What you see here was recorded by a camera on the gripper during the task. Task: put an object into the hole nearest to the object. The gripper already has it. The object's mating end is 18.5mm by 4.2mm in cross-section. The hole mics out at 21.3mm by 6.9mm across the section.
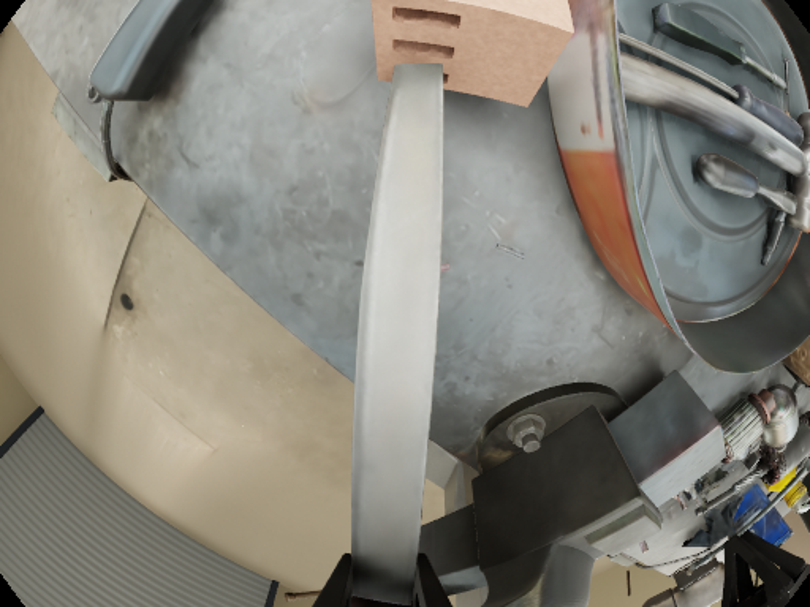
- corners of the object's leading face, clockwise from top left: (394, 64), (442, 63), (443, 69), (396, 70)
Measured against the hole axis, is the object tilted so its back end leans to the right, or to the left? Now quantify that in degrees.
4° right
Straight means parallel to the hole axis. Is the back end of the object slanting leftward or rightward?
It slants rightward.
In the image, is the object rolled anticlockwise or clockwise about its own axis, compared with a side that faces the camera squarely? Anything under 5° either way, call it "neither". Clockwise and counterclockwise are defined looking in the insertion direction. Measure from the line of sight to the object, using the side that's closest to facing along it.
anticlockwise
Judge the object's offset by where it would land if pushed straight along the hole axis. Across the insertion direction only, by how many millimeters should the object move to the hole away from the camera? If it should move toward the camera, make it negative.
-3 mm
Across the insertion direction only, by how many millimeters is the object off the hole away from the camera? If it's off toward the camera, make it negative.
+3 mm
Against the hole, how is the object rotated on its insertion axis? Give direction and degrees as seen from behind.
Anticlockwise 9°
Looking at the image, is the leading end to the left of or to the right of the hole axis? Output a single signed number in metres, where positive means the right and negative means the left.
0.000
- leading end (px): (419, 66)
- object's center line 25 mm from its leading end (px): (414, 123)
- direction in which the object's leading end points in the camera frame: [0.08, -1.00, 0.01]
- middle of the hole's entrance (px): (423, 49)
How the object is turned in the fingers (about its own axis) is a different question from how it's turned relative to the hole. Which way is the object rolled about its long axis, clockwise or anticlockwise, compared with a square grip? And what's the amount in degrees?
10° anticlockwise
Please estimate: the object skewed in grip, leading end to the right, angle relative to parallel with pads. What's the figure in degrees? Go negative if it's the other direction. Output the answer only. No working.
1
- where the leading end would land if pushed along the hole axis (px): (421, 54)
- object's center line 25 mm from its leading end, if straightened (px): (408, 122)
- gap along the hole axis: 0.007 m
